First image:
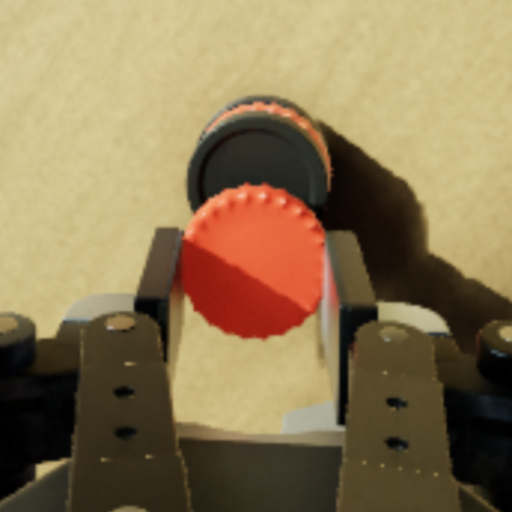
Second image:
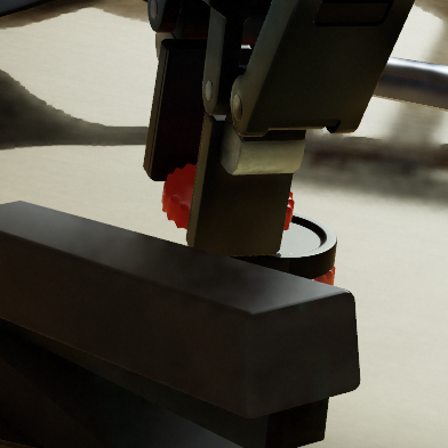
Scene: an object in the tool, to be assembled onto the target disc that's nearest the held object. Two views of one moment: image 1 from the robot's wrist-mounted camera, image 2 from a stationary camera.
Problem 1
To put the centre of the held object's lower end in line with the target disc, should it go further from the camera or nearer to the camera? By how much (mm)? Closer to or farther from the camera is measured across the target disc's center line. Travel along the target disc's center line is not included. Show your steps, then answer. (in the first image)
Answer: The first image: leading end at [254, 255], target disc at [256, 187]
The second image: leading end at [226, 213], target disc at [273, 232]
Let g be the gap along the axis, d the offset away from the first image's camera, and s the offset to the right in the first image
s ≈ 4.1 mm
In the first image it looks 13.5 mm out along the axis: 0.33 g + 0.94 d - 0.03 s = 13.5
In the second image it looks 3.2 mm out along the axis: 0.93 g - 0.05 d - 0.38 s = 3.2
Solving: g = 5.8 mm, d = 12.5 mm
So: 12.5 mm nearer

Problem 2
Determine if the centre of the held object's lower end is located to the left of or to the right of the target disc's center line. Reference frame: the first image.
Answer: Right

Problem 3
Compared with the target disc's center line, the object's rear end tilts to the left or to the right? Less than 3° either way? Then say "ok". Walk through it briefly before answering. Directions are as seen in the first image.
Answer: Leading end at [254, 255]
10 mm back along its center line: [255, 275]
If it were straight, that would be at [249, 275]
The difference has a component of 5.6 px to the right
At about 4.93 px/mm, that's 5.6 / 4.93 = 1.1 mm
Its rear end leans asin(1.1 / 10) = 6° that way, so its leading end points to the left
So: Right
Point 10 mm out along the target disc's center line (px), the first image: [250, 202]
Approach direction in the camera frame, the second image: [-0.11, 0.91, 0.40]
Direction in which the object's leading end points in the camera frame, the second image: [-0.15, 0.85, 0.50]
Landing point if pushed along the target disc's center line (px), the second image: [223, 235]
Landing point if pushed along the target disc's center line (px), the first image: [257, 245]
